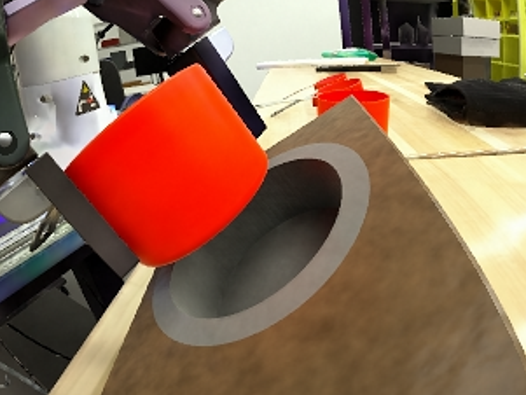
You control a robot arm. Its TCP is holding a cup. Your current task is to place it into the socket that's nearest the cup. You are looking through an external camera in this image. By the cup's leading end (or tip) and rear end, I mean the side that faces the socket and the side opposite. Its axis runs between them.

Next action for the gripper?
Swing the cup's rear end 5° nearer to the camera, pivoting on its leading end. Move the cup 5 mm to the right and 19 mm nearer to the camera. Then guide it straight in.

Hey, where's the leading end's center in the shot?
(205, 210)

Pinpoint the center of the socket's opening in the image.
(247, 228)

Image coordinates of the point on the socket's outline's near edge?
(297, 275)

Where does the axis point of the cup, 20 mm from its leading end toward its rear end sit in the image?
(162, 161)

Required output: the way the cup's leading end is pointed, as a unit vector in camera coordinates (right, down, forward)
[0.62, 0.77, 0.15]

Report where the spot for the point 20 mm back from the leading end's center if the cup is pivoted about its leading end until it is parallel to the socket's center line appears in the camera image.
(162, 162)

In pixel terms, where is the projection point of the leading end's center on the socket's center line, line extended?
(237, 217)

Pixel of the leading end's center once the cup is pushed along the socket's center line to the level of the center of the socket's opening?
(214, 220)
